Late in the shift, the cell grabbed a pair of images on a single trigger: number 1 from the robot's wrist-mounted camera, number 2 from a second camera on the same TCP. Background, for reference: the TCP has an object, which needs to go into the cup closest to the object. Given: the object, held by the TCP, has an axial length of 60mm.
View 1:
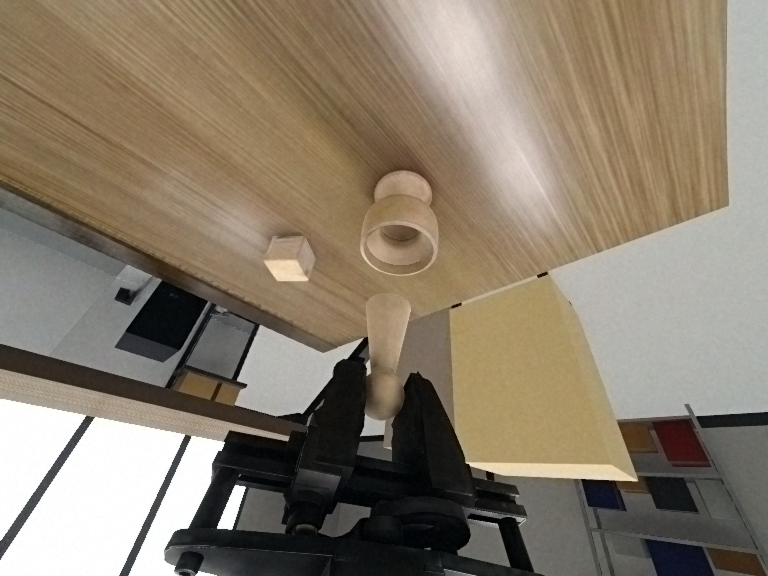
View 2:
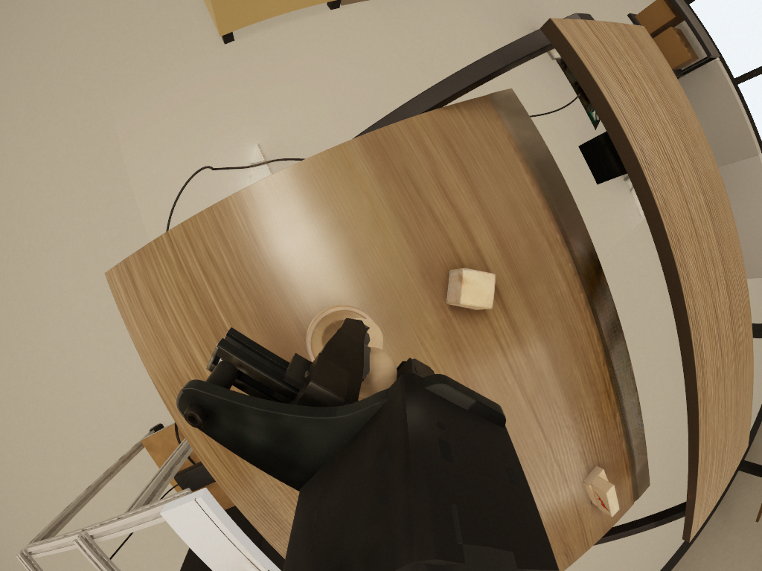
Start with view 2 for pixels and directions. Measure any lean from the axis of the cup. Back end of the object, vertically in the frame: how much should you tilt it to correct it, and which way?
7°, up
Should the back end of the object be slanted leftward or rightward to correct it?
It should be slanted rightward.
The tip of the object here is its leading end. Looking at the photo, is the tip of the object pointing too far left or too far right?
It's pointing too far right.
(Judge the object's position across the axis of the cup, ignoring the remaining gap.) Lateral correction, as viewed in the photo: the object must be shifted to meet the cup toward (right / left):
Left
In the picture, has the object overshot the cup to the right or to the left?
It has overshot to the right.
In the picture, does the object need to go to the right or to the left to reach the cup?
It needs to go to the left.
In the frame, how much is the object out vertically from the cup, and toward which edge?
6.1 mm, toward the top edge
